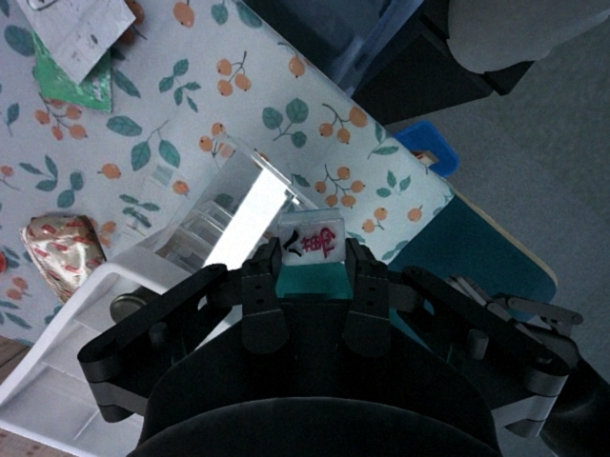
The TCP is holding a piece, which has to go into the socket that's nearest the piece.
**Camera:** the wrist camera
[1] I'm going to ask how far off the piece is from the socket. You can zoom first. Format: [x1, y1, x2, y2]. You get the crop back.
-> [250, 170, 430, 350]
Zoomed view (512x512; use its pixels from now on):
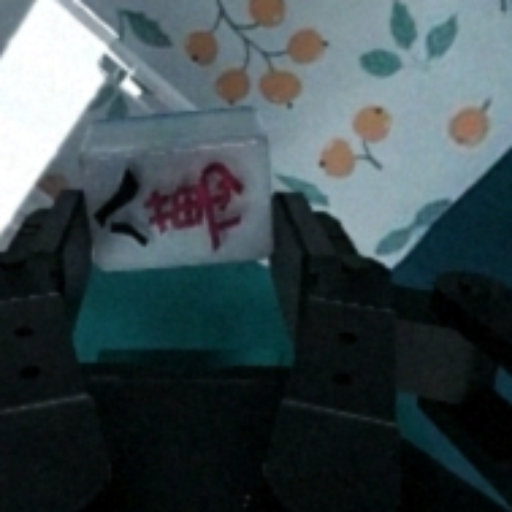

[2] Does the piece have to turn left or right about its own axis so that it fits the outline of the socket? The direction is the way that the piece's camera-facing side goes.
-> Right

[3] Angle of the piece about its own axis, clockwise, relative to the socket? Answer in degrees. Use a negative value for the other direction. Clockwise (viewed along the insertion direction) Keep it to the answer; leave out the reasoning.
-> 4

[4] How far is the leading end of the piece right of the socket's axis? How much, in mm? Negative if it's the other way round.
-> -4.6

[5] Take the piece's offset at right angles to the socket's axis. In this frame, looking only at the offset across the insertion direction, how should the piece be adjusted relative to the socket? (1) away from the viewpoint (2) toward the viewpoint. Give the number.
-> 2

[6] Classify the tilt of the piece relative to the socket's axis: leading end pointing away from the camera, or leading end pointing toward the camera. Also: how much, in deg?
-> Away, 5 deg

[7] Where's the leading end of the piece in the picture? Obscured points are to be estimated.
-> (184, 245)

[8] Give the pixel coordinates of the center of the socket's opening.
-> (196, 381)

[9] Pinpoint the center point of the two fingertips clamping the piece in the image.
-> (180, 234)

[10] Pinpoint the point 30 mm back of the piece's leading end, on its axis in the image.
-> (173, 138)

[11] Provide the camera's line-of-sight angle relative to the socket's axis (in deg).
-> 52 deg

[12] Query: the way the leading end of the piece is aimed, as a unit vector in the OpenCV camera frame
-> [0.11, 0.91, 0.40]

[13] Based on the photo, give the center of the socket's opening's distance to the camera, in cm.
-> 16.1 cm

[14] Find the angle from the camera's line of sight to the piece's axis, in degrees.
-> 59 deg

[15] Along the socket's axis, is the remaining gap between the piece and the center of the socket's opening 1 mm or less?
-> No

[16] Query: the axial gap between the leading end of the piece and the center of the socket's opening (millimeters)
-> 25.7 mm

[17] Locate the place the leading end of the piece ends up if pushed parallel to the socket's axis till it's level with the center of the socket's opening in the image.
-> (180, 330)
